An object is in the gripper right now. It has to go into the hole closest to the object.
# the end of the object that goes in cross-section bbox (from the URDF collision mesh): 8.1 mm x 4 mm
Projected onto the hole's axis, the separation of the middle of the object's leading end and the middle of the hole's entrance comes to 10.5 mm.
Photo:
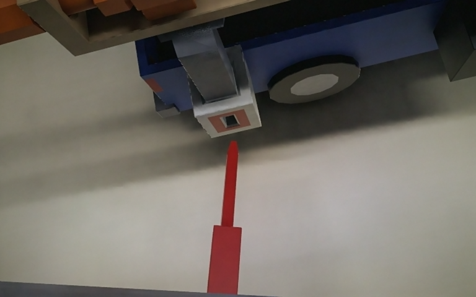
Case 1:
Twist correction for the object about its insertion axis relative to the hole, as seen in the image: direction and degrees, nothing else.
counterclockwise 13.7°
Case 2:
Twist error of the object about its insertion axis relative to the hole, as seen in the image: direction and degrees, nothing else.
clockwise 13.7°
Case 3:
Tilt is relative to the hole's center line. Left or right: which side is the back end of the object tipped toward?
Left
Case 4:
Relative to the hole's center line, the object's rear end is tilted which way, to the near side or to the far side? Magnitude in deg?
14.5° to the near side
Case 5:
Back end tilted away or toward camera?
toward
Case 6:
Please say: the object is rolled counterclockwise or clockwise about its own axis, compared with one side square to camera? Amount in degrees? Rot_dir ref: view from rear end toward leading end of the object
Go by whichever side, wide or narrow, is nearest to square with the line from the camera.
2.0° clockwise
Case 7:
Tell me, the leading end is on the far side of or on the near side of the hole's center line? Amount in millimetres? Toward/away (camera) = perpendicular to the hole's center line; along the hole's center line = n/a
3.7 mm to the near side
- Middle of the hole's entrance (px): [230, 121]
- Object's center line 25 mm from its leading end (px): [228, 206]
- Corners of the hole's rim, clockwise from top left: [220, 117], [233, 114], [238, 124], [226, 127]
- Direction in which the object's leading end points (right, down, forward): [0.07, -0.88, 0.48]
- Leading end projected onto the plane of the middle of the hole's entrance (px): [228, 118]
